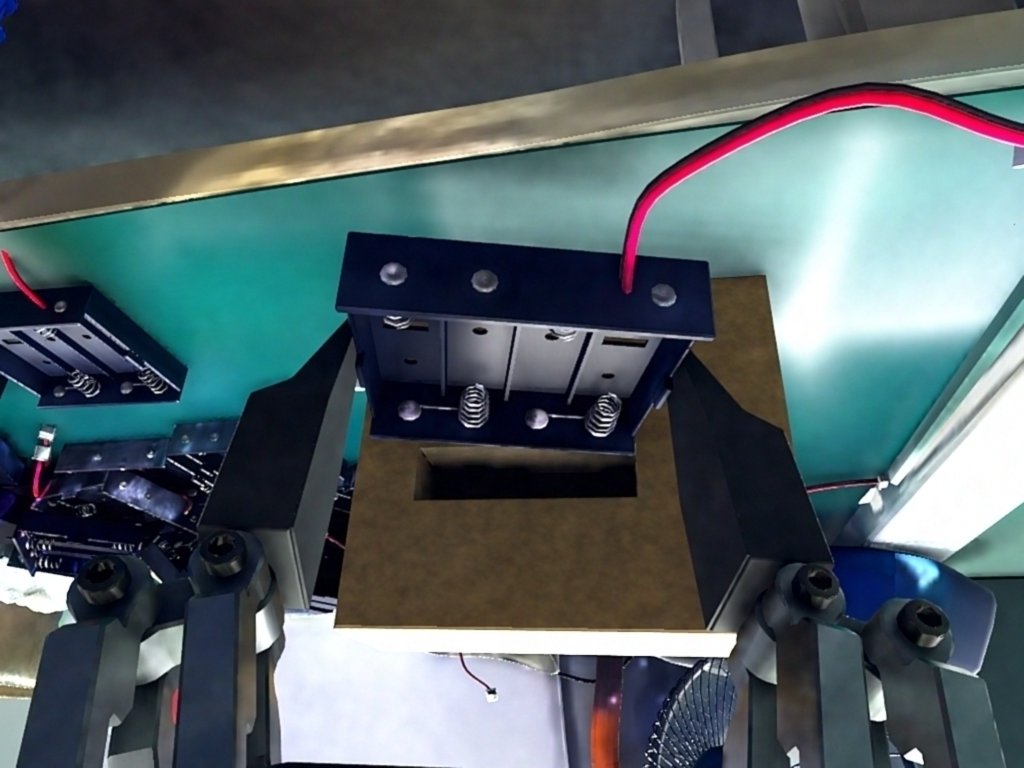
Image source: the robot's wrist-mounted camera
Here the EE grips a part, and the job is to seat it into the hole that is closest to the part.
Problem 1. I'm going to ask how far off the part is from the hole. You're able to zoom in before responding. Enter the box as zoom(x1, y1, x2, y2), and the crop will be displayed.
zoom(30, 40, 640, 650)
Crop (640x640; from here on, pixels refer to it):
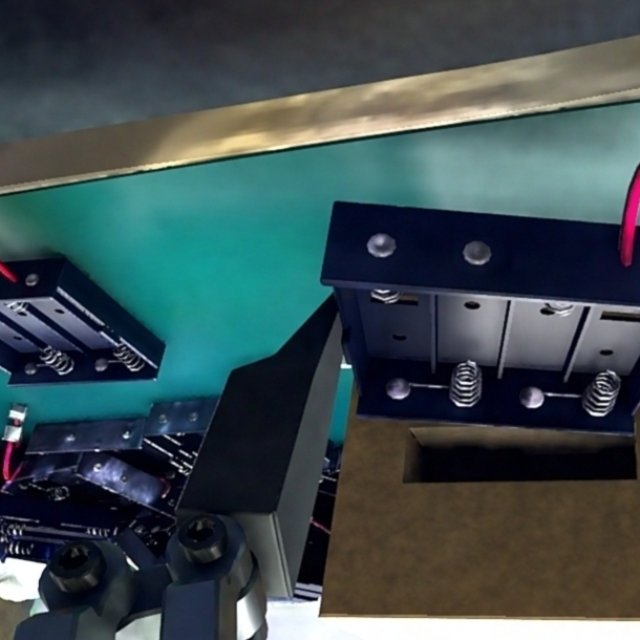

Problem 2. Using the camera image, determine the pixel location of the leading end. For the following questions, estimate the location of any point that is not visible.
(497, 396)

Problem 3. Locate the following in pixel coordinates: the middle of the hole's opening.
(518, 452)

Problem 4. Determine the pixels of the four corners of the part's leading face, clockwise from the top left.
(365, 356), (630, 375), (633, 437), (356, 419)

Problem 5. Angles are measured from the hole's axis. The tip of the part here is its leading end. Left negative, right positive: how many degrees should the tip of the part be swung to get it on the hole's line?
12°

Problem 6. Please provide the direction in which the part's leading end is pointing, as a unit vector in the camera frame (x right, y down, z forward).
[-0.08, 0.43, 0.90]

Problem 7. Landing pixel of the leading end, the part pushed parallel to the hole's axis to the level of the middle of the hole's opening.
(519, 450)

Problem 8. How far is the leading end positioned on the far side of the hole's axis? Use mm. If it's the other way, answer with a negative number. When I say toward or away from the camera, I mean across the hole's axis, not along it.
+0.4

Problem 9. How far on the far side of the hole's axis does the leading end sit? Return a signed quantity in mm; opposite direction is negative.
+0.4

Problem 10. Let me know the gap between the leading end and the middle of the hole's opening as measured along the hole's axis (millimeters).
34.7 mm

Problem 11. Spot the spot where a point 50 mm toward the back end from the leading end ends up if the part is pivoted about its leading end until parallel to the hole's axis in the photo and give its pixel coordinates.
(449, 273)

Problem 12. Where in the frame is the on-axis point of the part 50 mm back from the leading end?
(519, 282)

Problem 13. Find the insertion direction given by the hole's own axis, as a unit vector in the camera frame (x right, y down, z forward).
[0.16, 0.47, 0.87]

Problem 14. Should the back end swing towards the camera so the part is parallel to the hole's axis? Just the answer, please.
No
